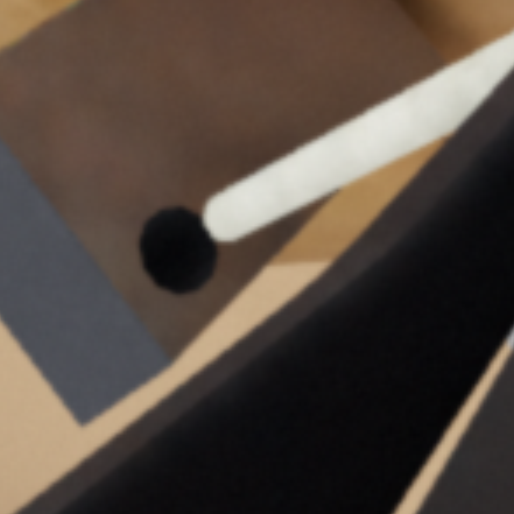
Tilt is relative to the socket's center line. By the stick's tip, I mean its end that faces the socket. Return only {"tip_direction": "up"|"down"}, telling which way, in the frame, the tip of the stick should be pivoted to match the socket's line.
{"tip_direction": "down"}
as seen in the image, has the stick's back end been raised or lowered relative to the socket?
it's been lowered.
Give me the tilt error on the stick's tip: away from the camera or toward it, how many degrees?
Away from the camera, 3°
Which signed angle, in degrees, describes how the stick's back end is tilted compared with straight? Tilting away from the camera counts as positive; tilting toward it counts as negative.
-3°
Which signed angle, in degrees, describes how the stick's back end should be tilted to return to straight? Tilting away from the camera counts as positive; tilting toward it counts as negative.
+3°
